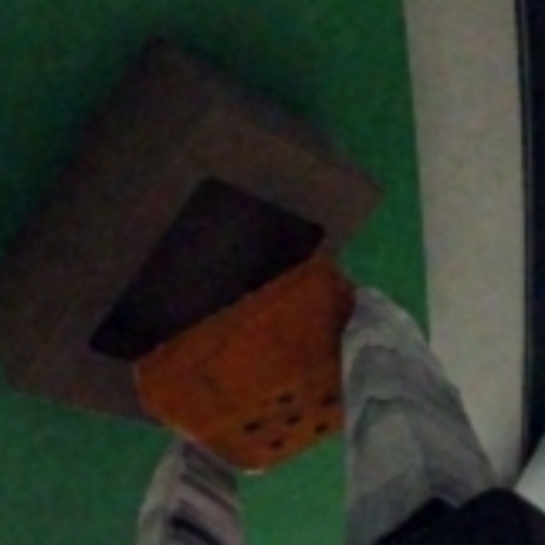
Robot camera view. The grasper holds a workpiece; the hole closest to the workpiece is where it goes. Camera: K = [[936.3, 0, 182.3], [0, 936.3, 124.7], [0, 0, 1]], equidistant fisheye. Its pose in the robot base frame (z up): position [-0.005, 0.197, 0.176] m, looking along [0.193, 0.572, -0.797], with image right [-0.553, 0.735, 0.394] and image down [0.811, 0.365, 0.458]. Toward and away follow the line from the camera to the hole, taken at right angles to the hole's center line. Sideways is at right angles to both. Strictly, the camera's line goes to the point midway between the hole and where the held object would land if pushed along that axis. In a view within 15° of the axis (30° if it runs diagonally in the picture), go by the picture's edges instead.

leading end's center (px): [267, 343]
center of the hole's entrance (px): [209, 288]
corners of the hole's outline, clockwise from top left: [206, 172], [330, 229], [212, 384], [82, 348]
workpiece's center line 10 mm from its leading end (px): [280, 383]
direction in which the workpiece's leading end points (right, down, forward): [-0.19, -0.61, 0.77]
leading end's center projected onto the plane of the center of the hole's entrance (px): [234, 298]
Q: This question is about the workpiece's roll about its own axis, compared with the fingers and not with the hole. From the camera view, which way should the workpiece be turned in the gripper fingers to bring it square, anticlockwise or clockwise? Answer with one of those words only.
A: anticlockwise
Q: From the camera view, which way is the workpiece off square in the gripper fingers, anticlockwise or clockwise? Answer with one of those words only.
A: clockwise
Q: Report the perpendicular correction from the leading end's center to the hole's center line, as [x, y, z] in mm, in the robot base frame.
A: [-0.1, -7.3, 0.0]
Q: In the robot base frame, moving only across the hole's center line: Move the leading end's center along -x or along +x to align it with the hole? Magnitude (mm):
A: 0.1 mm -x
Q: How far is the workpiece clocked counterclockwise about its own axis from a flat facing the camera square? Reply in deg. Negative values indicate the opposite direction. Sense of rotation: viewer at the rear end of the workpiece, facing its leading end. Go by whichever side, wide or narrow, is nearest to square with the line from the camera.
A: 19.1
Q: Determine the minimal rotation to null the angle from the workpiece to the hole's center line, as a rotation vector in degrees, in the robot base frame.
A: [-4, -14, 0]
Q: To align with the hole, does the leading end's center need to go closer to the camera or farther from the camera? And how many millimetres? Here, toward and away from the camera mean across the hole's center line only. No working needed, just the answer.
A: 6.7 mm closer
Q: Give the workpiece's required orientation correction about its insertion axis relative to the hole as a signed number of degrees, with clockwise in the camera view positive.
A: -16.7°
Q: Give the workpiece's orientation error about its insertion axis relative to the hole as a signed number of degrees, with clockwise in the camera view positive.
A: 16.7°
